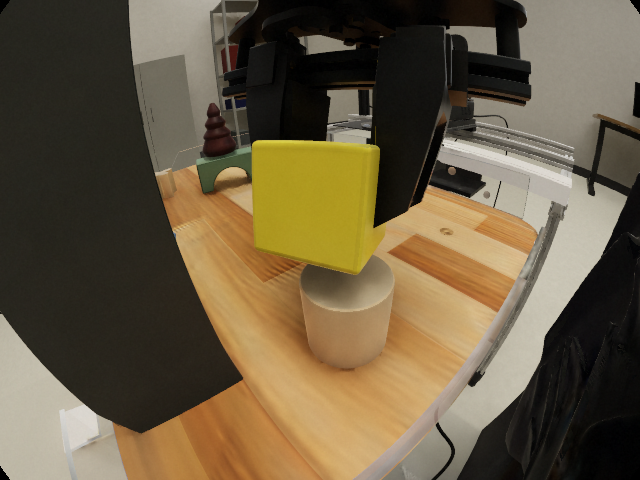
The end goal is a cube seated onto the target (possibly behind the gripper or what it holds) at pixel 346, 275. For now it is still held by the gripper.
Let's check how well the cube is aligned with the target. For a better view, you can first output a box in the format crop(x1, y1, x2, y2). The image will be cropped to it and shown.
crop(160, 130, 420, 390)
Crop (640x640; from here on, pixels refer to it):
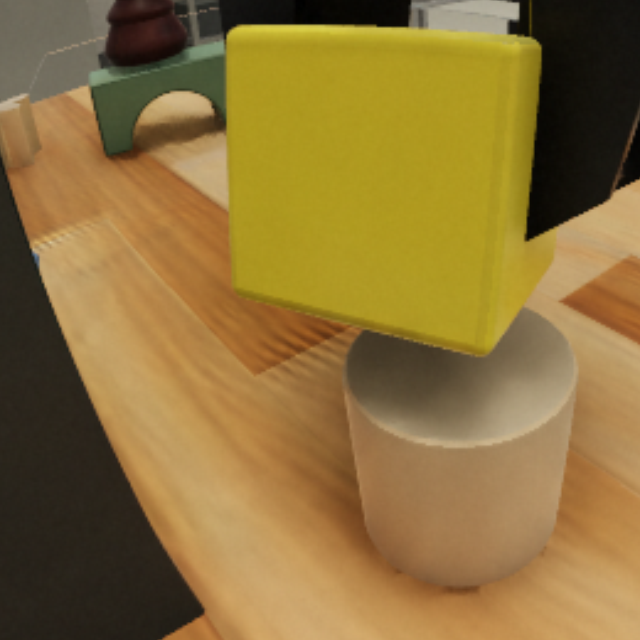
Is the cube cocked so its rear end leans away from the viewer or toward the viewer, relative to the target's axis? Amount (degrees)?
11° away
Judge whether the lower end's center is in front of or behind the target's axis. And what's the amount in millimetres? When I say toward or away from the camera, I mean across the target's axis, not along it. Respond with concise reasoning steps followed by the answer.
Lower end at (406, 281), target at (459, 357)
Gap along the axis ≈ 9.4 mm
Pushed straight on, it lands at (410, 344)
Its miss has a component of 15.1 px away from the viewer
Scale that way ≈ 5.09 px/mm
Offset = 15.1 / 5.09 = 3.0 mm
Answer: 3.0 mm behind
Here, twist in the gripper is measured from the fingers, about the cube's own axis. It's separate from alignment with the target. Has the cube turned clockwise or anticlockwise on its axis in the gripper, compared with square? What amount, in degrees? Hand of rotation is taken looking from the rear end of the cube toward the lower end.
5° anticlockwise
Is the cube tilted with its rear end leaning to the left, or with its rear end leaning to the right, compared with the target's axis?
right
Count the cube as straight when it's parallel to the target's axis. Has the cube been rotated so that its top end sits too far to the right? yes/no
yes
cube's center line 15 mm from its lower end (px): (413, 154)
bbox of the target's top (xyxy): [342, 291, 578, 444]
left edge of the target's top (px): (340, 362)
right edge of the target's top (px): (577, 351)
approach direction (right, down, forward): [0.07, 0.85, 0.52]
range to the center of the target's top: 8.1 cm
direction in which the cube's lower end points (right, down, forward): [-0.04, 0.93, 0.36]
